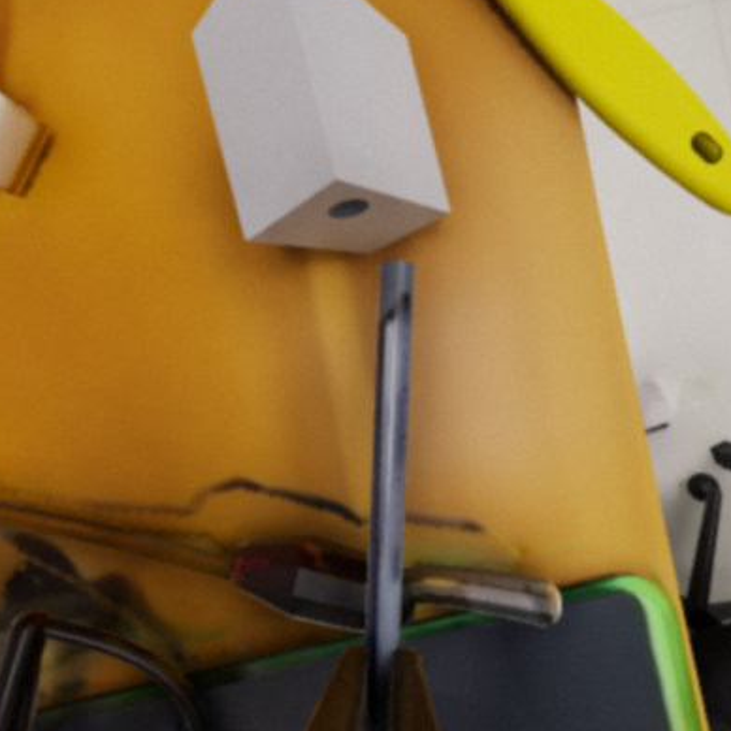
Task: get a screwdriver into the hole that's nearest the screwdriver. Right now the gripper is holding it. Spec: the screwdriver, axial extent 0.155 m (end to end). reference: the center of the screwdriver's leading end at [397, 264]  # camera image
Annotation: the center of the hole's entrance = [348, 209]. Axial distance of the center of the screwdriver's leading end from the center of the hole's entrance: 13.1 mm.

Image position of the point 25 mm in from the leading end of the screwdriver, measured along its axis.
[392, 388]
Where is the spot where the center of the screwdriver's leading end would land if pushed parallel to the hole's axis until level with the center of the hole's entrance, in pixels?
[380, 201]
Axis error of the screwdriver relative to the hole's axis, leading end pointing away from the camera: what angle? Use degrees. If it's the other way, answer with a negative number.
0
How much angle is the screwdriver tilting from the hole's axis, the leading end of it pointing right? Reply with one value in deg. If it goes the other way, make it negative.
17
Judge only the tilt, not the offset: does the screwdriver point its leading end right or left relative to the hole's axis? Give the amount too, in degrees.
17° right
